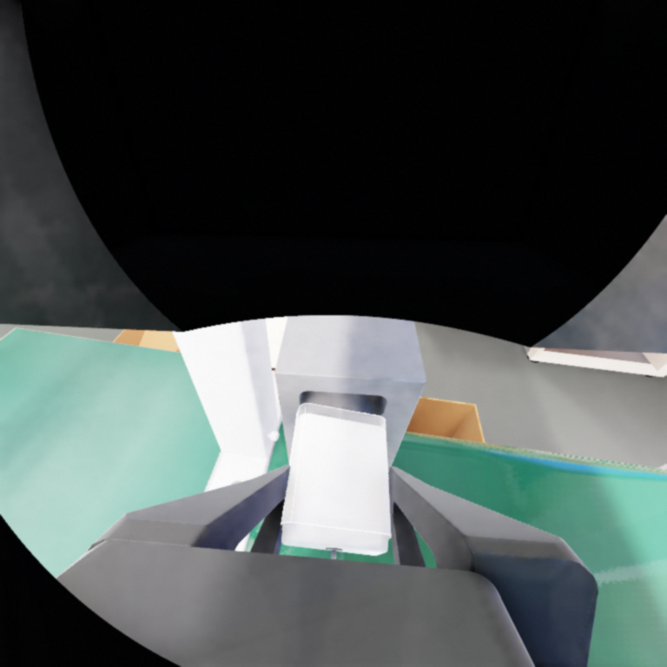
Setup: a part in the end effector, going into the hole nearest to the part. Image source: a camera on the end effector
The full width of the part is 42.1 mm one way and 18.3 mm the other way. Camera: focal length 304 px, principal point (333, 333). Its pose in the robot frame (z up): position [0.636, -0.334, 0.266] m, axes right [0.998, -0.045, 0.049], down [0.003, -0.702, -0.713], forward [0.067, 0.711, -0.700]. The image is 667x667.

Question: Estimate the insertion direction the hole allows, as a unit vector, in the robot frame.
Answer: [0.10, 1.00, 0.00]
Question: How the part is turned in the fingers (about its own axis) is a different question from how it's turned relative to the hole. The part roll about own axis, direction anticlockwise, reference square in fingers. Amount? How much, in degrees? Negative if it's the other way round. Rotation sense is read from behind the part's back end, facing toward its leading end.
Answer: -15
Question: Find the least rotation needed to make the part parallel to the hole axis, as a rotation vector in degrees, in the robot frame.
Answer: [-3, 0, 1]
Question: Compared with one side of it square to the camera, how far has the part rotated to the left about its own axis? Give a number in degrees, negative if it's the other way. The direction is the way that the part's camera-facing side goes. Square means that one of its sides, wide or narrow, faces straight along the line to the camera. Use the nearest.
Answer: -14
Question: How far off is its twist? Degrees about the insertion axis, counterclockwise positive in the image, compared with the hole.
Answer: -12
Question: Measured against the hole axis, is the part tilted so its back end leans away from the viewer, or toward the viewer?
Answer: away
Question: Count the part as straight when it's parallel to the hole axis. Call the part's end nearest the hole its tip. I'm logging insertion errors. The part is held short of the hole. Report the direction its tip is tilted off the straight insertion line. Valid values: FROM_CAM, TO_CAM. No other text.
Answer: TO_CAM
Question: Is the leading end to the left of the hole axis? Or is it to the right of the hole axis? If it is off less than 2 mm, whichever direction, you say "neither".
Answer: neither
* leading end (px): (341, 406)
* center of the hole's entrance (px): (342, 404)
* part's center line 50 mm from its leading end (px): (335, 524)
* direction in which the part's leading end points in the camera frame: [0.06, -0.74, 0.67]
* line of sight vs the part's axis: 61°
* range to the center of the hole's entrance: 15.7 cm
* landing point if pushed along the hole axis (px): (341, 402)
